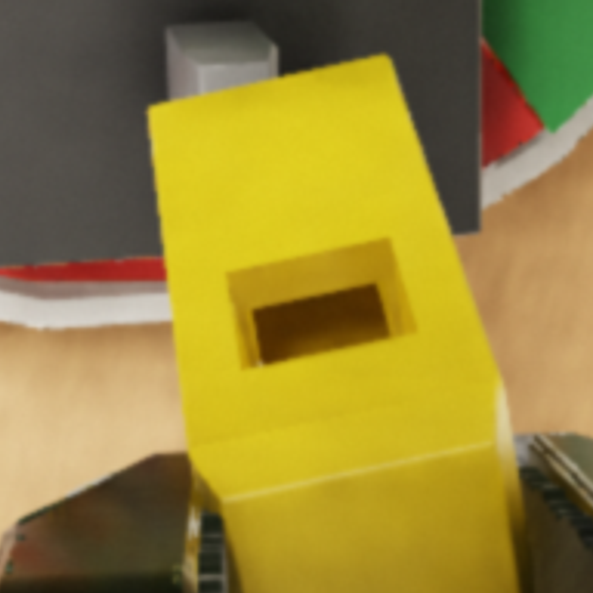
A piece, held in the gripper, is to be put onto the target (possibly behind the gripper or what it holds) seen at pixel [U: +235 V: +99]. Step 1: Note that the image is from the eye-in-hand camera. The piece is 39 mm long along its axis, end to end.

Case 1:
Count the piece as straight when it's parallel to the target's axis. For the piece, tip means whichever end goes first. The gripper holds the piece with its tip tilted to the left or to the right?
The tip is tilted to the right.
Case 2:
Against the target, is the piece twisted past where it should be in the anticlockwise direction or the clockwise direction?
anticlockwise
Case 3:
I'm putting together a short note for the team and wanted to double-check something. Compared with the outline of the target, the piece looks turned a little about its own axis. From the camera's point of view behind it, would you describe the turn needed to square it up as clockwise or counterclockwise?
Clockwise
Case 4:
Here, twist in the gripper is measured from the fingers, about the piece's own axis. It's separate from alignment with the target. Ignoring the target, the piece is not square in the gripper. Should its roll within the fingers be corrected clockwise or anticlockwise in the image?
Clockwise
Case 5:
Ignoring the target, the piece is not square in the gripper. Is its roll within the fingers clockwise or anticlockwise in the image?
Anticlockwise
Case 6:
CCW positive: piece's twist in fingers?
+10°
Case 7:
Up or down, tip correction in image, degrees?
Down 13°
